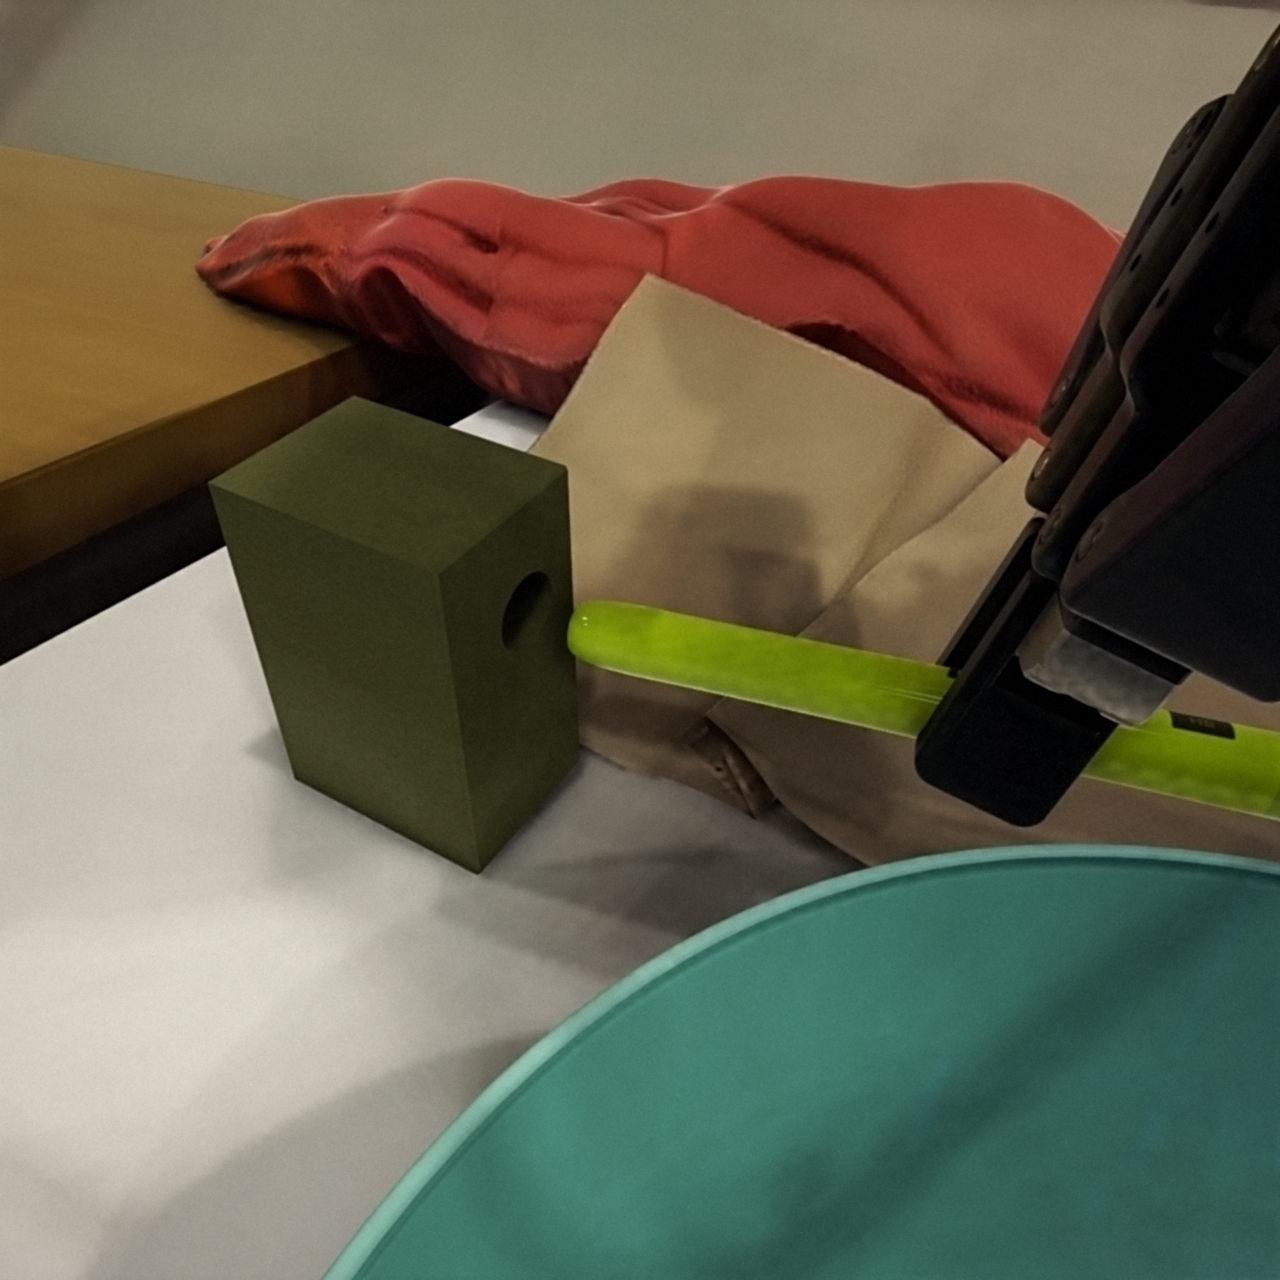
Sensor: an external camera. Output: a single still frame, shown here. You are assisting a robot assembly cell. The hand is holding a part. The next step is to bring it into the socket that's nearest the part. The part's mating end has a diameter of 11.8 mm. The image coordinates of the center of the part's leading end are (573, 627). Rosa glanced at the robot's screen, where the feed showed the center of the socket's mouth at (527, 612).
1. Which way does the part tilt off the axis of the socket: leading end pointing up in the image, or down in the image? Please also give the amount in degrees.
down, 10°

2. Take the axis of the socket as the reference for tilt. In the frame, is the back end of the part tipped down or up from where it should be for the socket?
up

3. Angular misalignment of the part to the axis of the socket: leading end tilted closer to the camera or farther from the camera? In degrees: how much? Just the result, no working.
closer, 11°

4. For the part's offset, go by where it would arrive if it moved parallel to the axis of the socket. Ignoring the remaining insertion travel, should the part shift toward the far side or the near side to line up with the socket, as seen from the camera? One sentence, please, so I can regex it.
It should shift toward the near side.

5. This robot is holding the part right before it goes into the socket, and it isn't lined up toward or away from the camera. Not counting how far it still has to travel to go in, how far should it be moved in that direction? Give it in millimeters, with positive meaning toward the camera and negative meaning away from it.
+10.3 mm
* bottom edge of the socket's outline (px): (511, 652)
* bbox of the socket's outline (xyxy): [501, 571, 551, 652]
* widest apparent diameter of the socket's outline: 86 px
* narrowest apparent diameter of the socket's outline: 41 px
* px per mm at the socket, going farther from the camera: 3.0
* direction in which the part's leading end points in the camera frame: [-0.96, -0.20, 0.20]
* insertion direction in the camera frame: [-0.86, -0.34, 0.39]
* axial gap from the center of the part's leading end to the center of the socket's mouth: 3.6 mm
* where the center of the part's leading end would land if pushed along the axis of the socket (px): (555, 620)
